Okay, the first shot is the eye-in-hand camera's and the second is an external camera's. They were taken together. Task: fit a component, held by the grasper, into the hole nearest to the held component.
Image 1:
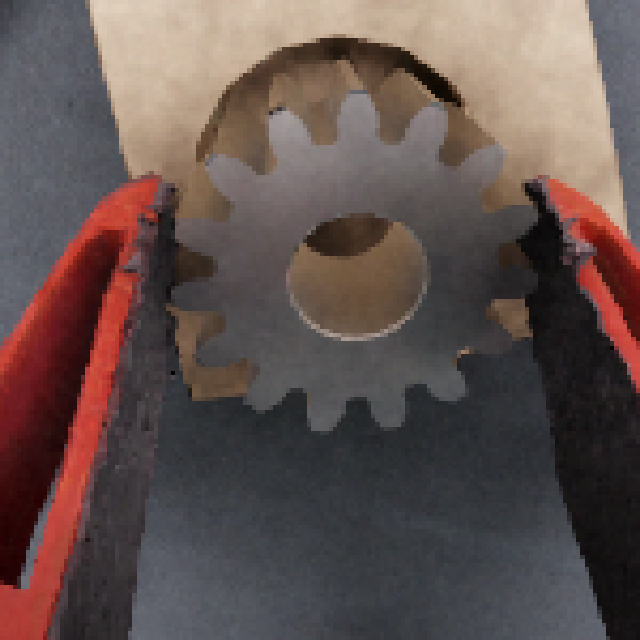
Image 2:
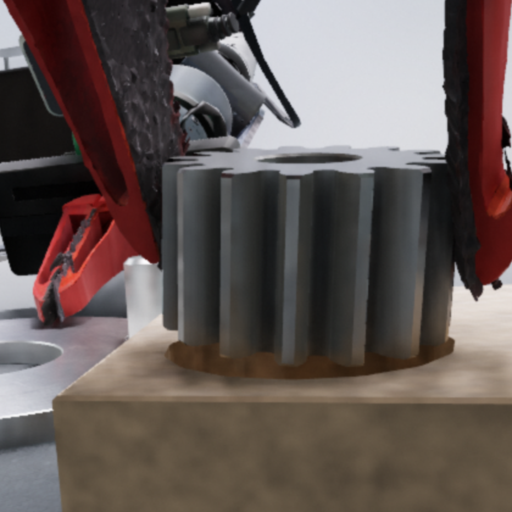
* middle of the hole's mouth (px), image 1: [340, 186]
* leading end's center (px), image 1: [342, 207]
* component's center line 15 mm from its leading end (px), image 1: [351, 245]
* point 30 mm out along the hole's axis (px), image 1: [332, 247]
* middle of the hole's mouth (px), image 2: [303, 344]
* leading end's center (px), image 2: [300, 323]
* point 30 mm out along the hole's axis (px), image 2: [295, 151]
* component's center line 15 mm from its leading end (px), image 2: [304, 227]
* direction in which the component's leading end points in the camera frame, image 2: [0.04, 0.96, 0.27]
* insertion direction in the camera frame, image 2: [0.09, 0.98, 0.16]
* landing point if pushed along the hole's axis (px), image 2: [301, 348]
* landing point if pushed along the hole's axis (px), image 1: [343, 201]
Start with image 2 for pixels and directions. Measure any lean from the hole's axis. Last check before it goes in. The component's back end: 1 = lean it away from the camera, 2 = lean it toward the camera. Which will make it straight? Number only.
1
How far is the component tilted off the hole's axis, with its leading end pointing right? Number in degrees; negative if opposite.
-4.2
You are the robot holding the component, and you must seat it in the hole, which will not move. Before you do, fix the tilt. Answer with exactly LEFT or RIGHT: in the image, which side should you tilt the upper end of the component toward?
LEFT
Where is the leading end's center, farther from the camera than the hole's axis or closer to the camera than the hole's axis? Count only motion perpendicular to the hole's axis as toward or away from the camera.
closer
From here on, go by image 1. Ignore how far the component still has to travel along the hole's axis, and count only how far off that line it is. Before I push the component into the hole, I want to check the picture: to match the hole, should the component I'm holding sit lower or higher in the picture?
higher
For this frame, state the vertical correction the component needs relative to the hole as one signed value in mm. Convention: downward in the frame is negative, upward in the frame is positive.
+2.2 mm
